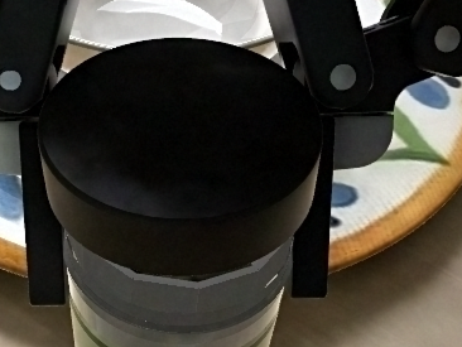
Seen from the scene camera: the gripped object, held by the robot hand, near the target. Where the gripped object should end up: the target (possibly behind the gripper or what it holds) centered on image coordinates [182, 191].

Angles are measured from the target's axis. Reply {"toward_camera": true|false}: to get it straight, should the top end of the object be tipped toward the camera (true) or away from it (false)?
{"toward_camera": true}

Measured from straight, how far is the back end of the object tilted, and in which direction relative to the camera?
2°, away from the camera

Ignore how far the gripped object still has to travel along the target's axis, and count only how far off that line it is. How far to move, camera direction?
2 mm toward the camera.

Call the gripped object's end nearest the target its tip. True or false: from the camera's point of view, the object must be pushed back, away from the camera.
False

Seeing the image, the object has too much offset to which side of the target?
The left

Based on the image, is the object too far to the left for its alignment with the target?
Yes

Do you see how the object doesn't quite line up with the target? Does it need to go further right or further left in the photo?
It needs to go further right.

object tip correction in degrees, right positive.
-3
